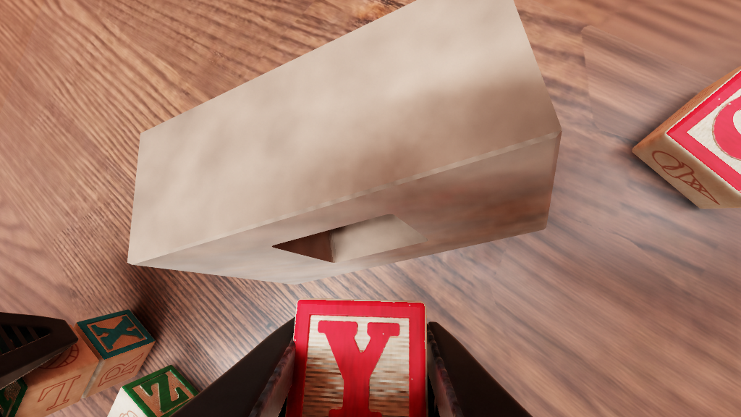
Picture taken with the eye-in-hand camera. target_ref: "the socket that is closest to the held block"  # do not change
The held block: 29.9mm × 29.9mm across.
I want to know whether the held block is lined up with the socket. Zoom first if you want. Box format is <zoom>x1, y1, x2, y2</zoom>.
<zoom>140, 77, 480, 417</zoom>
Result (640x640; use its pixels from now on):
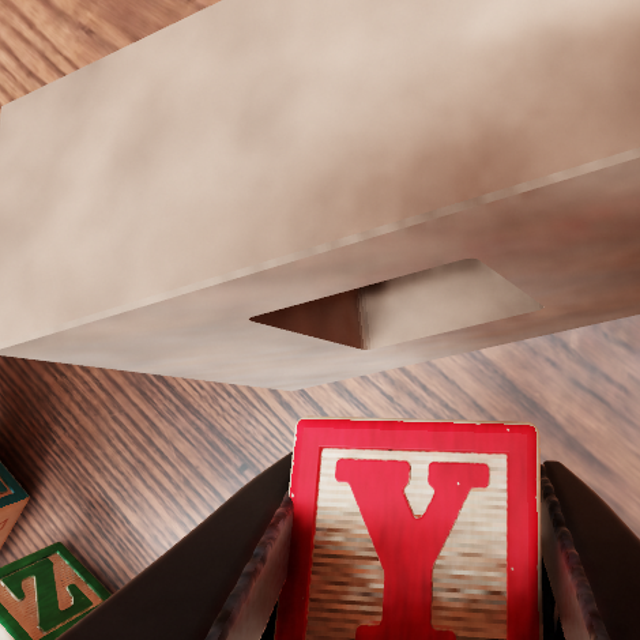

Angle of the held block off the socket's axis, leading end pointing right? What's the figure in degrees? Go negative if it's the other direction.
10

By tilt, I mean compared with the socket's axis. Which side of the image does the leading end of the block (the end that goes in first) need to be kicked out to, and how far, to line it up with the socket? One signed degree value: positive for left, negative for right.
10°

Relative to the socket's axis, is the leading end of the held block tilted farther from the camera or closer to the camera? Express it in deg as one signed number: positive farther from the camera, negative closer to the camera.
-1

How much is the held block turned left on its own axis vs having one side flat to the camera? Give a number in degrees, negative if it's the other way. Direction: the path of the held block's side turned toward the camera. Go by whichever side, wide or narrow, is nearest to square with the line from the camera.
8

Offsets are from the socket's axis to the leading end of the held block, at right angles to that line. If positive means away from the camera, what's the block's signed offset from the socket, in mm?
+8.4 mm

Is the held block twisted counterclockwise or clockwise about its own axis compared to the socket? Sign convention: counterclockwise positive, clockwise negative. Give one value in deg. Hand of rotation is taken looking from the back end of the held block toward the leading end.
-17

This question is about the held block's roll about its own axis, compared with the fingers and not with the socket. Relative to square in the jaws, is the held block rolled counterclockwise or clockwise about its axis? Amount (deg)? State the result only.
counterclockwise, 6°
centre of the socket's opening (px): (408, 313)
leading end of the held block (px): (430, 426)
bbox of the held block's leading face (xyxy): [293, 414, 539, 436]
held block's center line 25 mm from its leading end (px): (422, 628)
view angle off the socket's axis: 75°
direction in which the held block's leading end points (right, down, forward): [0.04, -0.94, 0.33]
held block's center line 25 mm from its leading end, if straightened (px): (456, 626)
